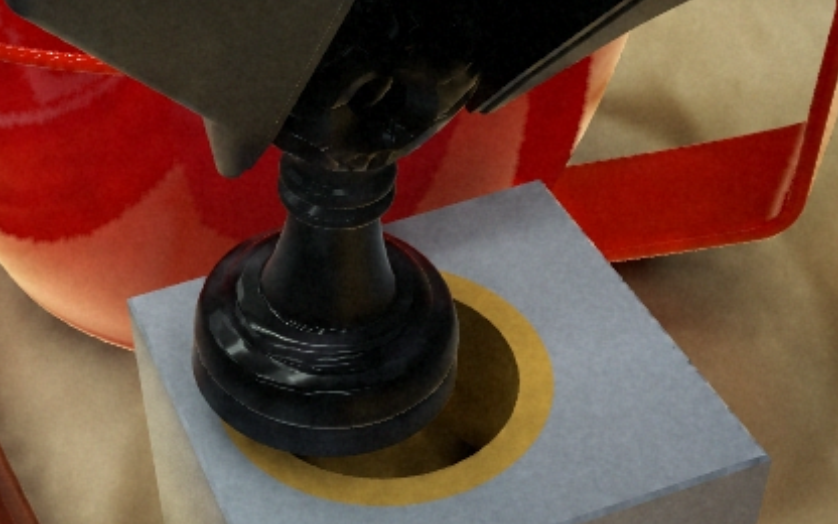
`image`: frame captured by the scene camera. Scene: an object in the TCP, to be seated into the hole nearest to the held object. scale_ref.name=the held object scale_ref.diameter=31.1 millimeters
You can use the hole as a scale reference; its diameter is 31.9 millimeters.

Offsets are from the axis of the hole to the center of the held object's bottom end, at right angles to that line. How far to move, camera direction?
1.0 mm toward the camera.

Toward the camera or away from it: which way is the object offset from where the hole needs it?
Away

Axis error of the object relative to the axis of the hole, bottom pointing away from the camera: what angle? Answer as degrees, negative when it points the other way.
1

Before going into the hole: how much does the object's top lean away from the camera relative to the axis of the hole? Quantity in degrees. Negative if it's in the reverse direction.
-1

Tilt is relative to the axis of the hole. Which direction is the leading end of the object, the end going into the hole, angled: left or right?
left

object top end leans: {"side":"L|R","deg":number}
{"side":"R","deg":4}

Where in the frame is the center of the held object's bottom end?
(323, 358)

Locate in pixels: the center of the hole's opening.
(381, 375)

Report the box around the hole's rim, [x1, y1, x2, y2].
[246, 284, 519, 478]

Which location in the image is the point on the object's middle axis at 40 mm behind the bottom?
(339, 80)

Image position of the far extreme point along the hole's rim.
(376, 284)

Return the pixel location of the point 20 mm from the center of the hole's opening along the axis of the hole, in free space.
(379, 247)

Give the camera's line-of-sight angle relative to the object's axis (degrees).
44°

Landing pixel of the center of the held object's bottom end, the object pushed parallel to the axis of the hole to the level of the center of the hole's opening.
(324, 371)
